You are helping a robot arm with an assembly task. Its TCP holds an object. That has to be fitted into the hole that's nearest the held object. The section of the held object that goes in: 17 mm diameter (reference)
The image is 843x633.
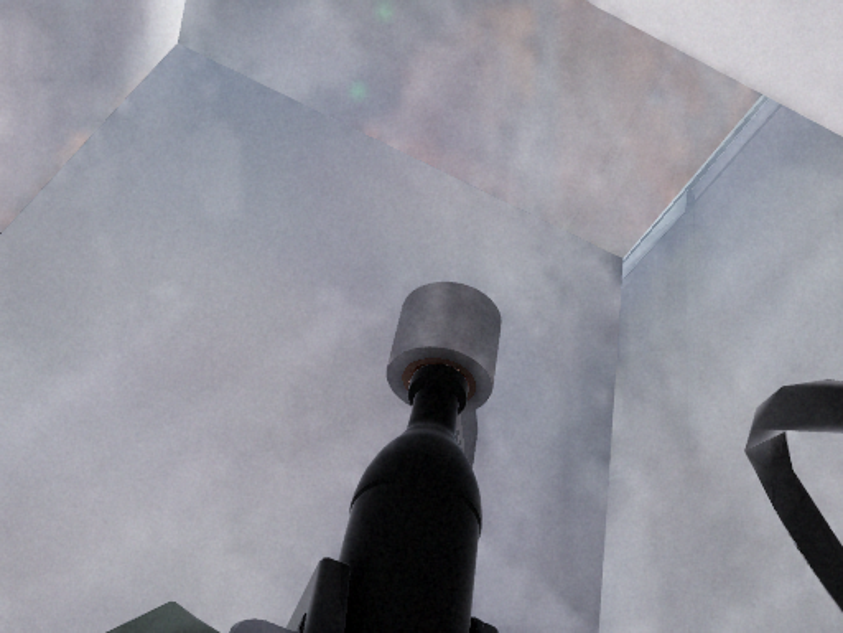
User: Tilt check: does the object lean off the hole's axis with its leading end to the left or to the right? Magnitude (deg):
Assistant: Left, 0.3 deg

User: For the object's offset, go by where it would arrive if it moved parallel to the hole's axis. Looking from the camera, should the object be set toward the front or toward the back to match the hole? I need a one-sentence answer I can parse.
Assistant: It should be set toward the back.

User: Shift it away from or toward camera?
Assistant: Away

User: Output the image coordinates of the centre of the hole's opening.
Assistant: (438, 382)

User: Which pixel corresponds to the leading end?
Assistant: (439, 384)

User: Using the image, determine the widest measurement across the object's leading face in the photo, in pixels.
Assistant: 59 px

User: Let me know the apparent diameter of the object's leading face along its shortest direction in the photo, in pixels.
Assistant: 44 px

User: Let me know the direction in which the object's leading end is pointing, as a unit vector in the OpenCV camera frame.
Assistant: [0.14, -0.59, 0.80]

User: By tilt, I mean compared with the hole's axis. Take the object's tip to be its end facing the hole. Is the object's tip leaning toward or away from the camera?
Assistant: It's leaning away from the camera.

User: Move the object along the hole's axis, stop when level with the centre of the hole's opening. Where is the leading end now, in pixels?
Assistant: (441, 373)

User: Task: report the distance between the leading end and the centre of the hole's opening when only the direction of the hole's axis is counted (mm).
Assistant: 4.2 mm

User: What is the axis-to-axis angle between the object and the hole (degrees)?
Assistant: 9.7 deg
